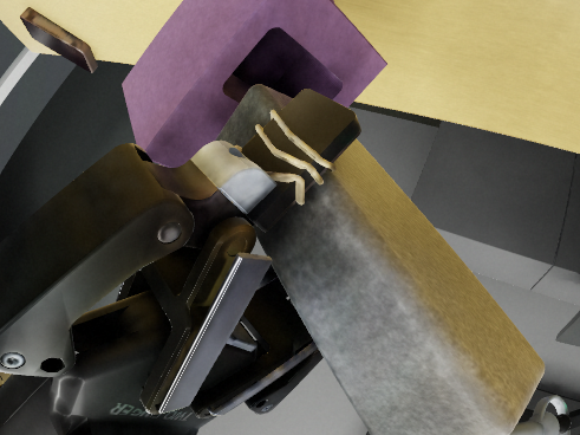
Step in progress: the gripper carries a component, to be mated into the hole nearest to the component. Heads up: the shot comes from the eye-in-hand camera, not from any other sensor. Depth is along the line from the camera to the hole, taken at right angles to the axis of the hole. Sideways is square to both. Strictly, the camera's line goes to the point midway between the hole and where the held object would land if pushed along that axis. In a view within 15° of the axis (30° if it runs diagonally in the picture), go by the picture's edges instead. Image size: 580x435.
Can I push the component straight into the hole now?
Not yet. Twist the component 8° clockwise, as seen from its tail end. Shift the component 14.4 mm right and 2.7 mm closer to the camera. Then push it straight in.
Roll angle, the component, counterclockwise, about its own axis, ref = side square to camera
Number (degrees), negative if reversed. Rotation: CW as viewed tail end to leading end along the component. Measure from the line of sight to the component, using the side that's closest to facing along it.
26
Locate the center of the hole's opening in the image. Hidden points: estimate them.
(288, 86)
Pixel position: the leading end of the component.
(277, 130)
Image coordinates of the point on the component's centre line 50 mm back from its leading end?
(343, 223)
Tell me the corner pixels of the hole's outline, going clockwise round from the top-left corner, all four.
(274, 23), (346, 84), (298, 137), (217, 90)
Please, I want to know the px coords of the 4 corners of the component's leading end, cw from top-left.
(252, 79), (337, 119), (297, 170), (209, 144)
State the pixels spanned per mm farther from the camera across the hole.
1.8
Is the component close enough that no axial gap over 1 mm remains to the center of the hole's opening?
no
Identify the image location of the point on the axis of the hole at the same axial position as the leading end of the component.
(303, 104)
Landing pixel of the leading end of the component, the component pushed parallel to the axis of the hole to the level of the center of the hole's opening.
(264, 112)
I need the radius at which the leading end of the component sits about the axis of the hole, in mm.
14.6 mm
